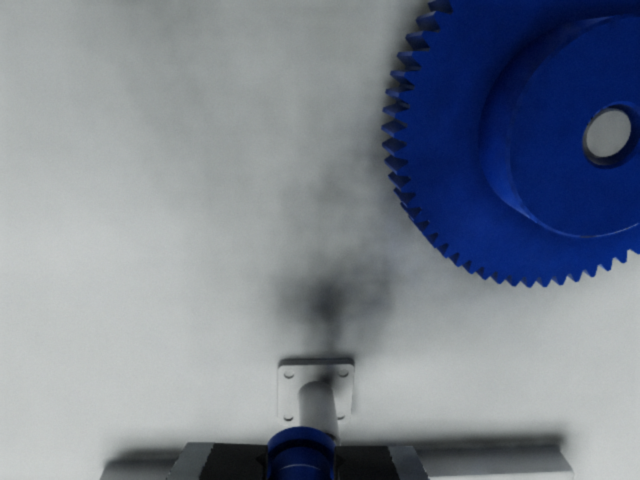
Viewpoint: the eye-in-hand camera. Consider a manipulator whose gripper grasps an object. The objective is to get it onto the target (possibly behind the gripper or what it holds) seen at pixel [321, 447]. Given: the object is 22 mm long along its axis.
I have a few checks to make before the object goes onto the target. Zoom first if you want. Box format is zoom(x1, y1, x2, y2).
zoom(190, 320, 350, 480)
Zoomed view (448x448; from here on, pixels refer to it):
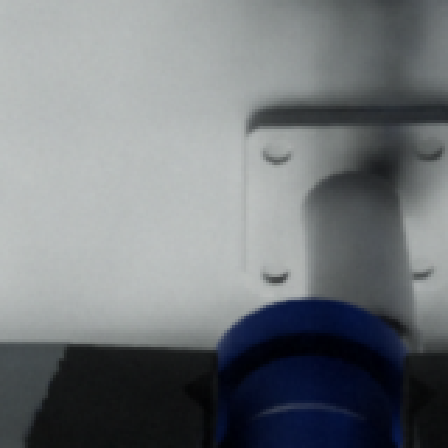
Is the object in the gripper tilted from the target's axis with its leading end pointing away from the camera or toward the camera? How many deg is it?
Away, 2 degrees
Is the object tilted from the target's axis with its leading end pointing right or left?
Right
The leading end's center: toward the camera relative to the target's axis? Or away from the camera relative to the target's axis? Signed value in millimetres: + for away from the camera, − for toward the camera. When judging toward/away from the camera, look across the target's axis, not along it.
0
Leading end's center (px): (311, 374)
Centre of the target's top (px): (366, 356)
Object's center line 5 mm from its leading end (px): (309, 433)
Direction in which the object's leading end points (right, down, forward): [-0.01, -0.35, 0.94]
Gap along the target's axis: 1 mm
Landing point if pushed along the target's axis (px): (310, 358)
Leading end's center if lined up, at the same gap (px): (368, 371)
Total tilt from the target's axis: 4 degrees
